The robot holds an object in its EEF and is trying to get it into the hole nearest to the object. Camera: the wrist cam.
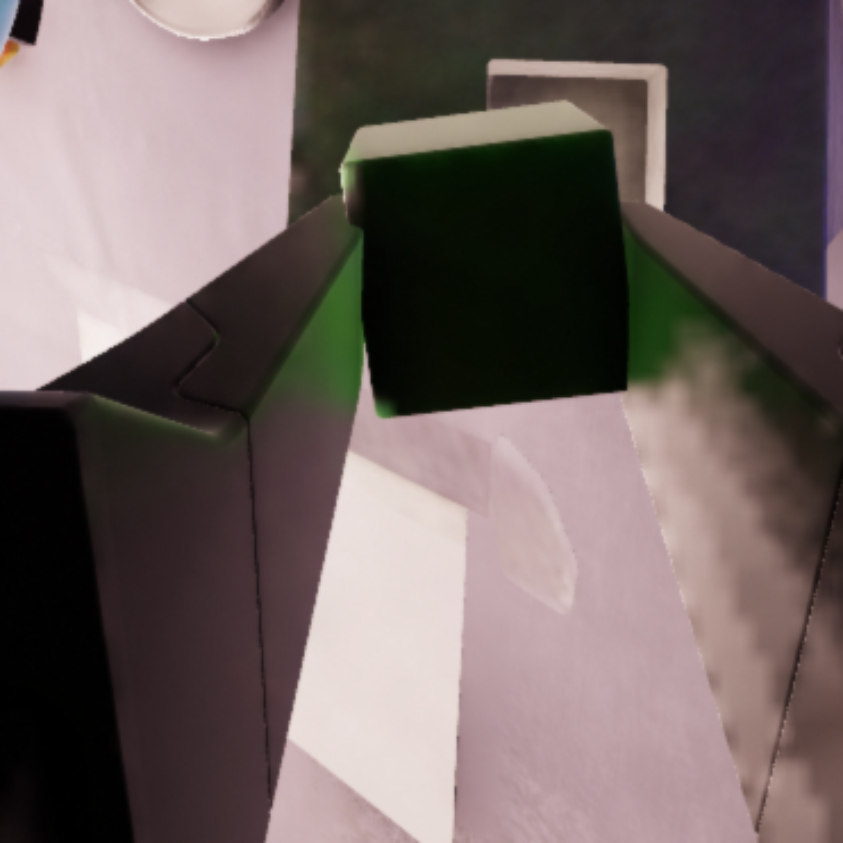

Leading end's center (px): (475, 217)
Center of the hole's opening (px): (574, 149)
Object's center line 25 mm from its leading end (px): (489, 273)
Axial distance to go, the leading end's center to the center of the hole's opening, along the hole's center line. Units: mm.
Hard to tell when looking along the axis: roughly 15 to 31 mm. A look from the side would help.
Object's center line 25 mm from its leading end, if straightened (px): (475, 218)
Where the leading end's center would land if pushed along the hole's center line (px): (475, 216)
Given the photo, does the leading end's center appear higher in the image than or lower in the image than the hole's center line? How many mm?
Lower, 10.4 mm
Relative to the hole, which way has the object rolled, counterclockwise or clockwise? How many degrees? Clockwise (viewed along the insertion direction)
Counterclockwise, 9.6°
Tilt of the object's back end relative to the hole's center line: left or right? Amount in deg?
Right, 3.2°
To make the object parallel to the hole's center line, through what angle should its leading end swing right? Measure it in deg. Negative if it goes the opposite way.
+3.2
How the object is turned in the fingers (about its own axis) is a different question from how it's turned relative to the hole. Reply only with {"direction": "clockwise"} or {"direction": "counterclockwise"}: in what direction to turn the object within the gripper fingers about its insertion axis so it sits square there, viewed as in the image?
{"direction": "clockwise"}
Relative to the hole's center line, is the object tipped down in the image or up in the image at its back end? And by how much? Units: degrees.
Down, 12.9°
